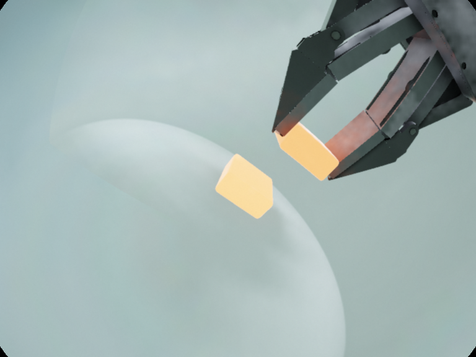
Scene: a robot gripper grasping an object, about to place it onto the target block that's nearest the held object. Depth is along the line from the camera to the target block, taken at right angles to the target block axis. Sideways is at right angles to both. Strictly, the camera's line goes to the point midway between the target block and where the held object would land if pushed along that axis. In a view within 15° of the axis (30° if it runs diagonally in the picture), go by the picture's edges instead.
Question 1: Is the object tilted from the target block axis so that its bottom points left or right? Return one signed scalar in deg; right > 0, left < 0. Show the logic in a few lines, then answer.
Bottom at (296, 154)
10 mm back along its center line: (308, 141)
If it were straight, that would be at (308, 141)
The difference has a component of 0.1 px left
At about 1.83 px/mm, that's 0.1 / 1.83 = 0.1 mm
Its top leans asin(0.1 / 10) = 1° that way, so its bottom points right
Answer: +1
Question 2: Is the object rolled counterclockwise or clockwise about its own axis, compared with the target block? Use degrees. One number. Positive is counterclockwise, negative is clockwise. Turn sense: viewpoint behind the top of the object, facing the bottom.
+4
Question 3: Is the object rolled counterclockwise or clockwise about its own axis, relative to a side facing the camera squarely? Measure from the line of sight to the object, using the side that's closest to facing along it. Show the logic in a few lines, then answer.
Across its bottom, its midline runs from (275, 138) to (314, 170)
Square to the camera, that would run from (275, 136) to (315, 173)
So it's rolled about 23° counterclockwise
Answer: Counterclockwise
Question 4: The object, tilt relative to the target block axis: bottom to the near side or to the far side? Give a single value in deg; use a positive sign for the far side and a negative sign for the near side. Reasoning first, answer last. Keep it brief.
If it were straight, the object would be seen about 80° from end-on
It's seen about 81° from end-on
Its top leans 81 - 80 = 1° to the far side, so its bottom points to the near side
Answer: -1
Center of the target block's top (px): (254, 176)
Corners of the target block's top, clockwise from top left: (236, 152), (273, 179), (274, 205), (228, 172)
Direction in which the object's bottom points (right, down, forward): [-0.59, 0.69, 0.43]
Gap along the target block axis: 25.9 mm
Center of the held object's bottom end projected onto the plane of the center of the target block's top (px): (266, 185)
